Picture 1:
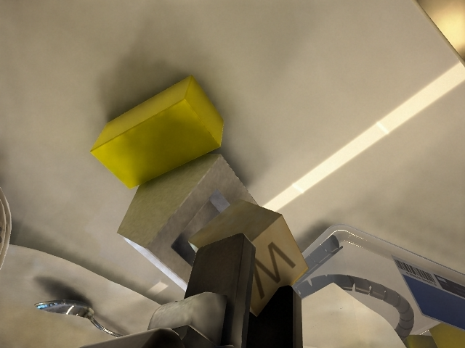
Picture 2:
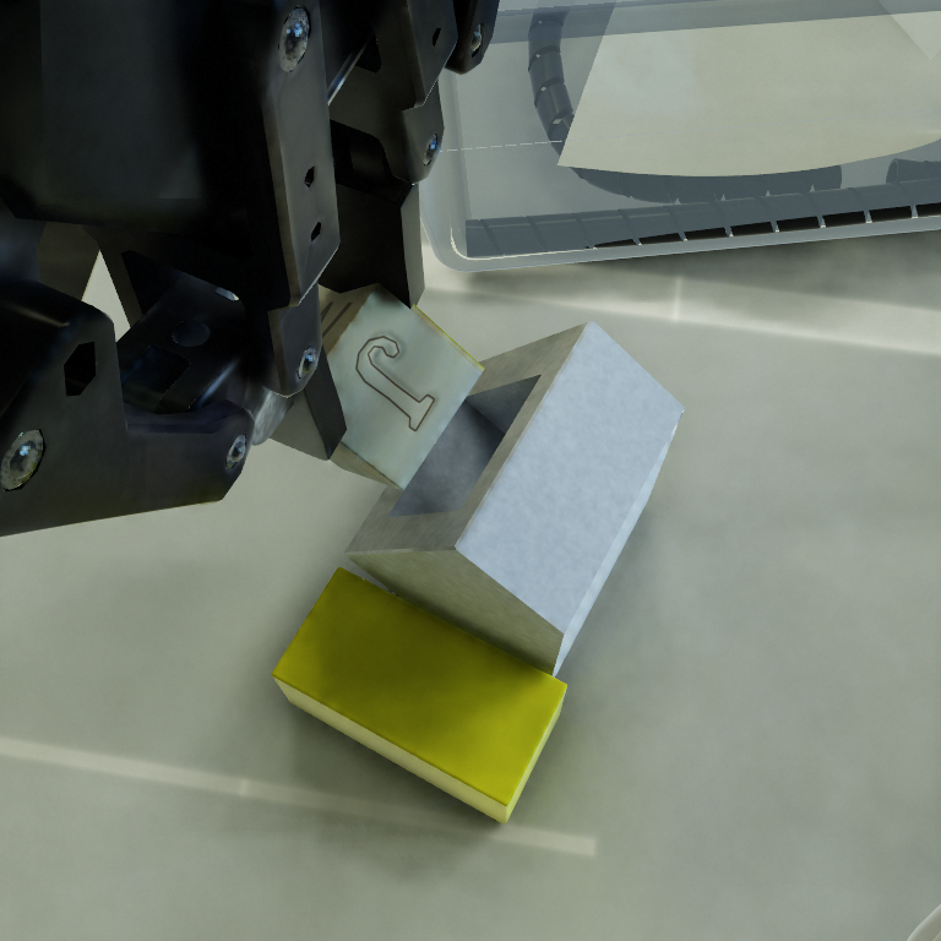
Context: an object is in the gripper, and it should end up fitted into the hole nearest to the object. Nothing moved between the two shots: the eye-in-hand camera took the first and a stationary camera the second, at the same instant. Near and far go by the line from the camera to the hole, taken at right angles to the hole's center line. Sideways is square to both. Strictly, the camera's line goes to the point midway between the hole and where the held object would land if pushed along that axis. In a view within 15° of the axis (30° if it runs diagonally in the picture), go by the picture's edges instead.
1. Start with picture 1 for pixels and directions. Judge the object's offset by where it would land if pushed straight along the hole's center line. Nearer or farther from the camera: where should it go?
farther
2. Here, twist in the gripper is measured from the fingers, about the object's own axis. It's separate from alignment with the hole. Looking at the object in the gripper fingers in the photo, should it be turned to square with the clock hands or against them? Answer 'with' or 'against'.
against
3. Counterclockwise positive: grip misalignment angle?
-10°
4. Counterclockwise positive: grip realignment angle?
+10°
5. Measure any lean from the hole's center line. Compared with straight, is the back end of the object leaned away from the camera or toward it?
Toward the camera
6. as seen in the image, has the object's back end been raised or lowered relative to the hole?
it's been lowered.
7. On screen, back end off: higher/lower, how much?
Lower, 8°
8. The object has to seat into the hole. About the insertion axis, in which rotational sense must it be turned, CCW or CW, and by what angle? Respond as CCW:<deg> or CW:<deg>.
CCW:9
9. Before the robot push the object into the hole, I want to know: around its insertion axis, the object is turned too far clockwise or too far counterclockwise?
Too far clockwise
